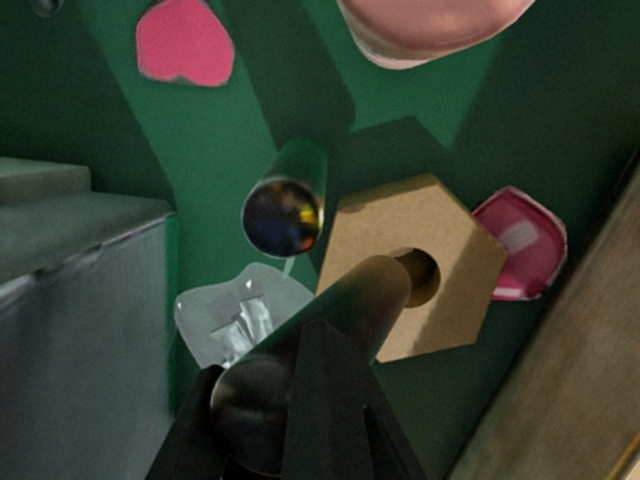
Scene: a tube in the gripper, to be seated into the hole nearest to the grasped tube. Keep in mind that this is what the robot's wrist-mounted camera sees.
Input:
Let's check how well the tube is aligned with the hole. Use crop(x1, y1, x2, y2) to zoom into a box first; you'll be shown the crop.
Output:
crop(270, 130, 550, 410)
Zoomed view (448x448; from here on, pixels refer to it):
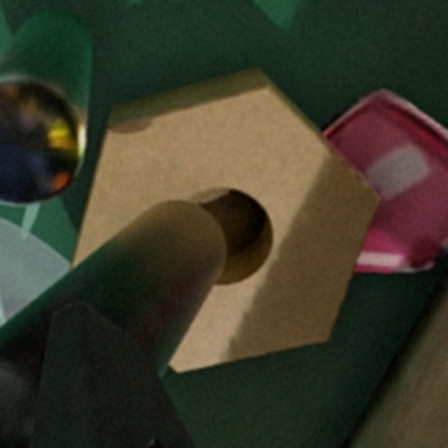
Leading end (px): (177, 247)
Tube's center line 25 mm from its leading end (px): (150, 278)
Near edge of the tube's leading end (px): (174, 198)
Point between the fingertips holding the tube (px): (15, 360)
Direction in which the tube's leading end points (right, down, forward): [0.29, -0.14, 0.95]
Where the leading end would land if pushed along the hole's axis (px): (176, 205)
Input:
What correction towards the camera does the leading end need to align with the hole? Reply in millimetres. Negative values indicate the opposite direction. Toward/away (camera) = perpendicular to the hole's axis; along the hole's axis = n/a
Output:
-8.4
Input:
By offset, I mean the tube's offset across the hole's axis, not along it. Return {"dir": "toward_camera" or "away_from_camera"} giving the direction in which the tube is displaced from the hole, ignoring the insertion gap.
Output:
{"dir": "toward_camera"}
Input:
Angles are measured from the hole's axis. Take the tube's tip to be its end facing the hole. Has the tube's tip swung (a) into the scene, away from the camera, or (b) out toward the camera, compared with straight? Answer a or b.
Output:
a
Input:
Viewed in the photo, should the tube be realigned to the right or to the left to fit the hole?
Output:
Right
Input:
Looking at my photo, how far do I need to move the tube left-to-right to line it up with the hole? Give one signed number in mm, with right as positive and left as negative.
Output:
+9.2 mm
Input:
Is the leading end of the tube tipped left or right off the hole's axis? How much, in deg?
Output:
10.3 deg right
